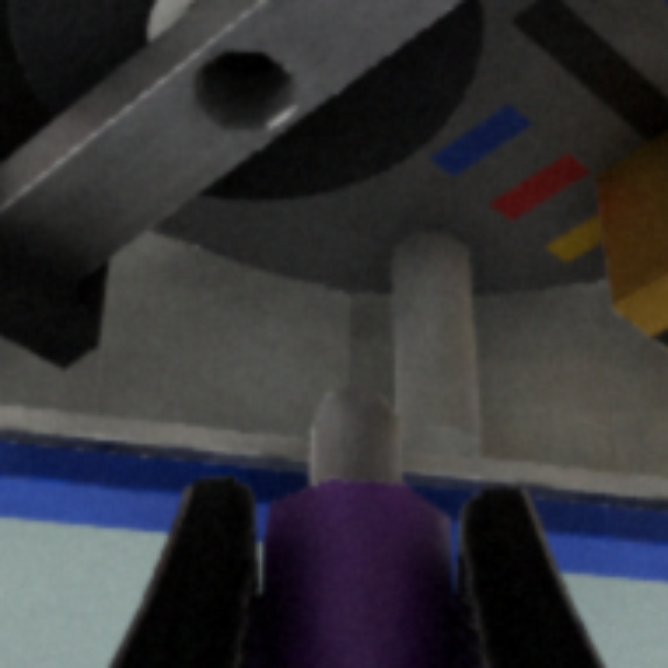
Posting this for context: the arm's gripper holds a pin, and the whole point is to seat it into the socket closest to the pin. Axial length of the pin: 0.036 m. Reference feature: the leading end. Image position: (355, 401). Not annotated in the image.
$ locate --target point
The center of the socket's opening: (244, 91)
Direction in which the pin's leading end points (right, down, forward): [-0.01, -0.79, 0.61]
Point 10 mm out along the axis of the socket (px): (241, 158)
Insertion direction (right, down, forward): [-0.02, -0.78, 0.63]
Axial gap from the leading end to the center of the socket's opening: 36.7 mm
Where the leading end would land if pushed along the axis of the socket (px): (354, 131)
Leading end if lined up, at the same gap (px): (229, 363)
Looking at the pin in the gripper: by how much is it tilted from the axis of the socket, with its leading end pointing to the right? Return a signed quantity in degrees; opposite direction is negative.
0
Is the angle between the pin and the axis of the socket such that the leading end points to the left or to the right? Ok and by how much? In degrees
0°
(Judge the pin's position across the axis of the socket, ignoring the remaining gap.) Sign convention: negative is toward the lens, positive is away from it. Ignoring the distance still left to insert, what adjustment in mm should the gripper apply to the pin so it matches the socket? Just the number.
-5.3
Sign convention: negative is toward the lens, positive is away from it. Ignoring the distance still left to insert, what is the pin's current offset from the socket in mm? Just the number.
5.3
